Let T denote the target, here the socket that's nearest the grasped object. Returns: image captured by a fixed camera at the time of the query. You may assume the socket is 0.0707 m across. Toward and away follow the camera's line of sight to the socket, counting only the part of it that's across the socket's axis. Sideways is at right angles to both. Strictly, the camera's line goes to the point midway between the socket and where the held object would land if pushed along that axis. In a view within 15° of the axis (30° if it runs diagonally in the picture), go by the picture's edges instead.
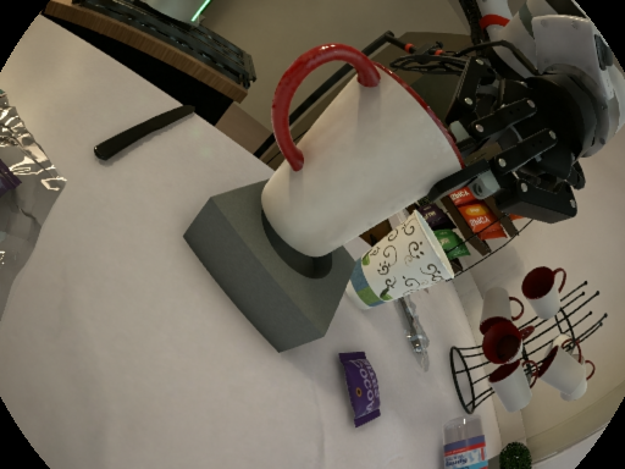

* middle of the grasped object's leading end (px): (297, 218)
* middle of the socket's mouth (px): (300, 235)
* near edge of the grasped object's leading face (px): (276, 233)
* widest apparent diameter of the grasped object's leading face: 90 px
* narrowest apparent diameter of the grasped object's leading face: 45 px
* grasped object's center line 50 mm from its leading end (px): (348, 173)
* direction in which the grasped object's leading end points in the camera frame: [-0.68, 0.55, 0.48]
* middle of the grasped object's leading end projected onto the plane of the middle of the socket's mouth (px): (292, 222)
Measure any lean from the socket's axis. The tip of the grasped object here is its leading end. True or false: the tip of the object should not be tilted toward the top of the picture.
False
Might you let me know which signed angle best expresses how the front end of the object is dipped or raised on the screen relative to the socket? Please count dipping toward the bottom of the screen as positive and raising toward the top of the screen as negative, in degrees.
+2°
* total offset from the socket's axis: 10.9 mm
